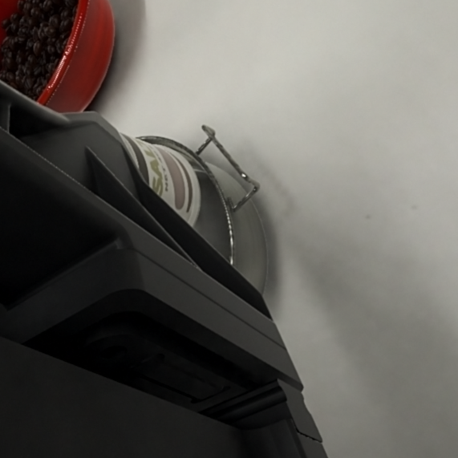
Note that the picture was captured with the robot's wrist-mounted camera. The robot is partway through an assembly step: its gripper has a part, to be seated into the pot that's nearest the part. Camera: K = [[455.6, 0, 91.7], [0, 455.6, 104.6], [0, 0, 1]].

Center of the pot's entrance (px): [132, 245]
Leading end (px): [149, 198]
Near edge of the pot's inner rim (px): [228, 269]
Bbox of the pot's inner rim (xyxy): [62, 139, 228, 371]
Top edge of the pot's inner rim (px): [149, 138]
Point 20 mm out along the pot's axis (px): [99, 240]
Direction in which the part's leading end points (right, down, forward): [0.55, 0.29, 0.79]
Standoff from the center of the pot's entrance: 7.5 mm
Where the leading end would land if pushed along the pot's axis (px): [160, 201]

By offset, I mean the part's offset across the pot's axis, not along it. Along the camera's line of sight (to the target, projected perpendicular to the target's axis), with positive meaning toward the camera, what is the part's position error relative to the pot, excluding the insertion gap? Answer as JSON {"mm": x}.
{"mm": 12.3}

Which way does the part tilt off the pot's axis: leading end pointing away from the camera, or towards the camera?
Away
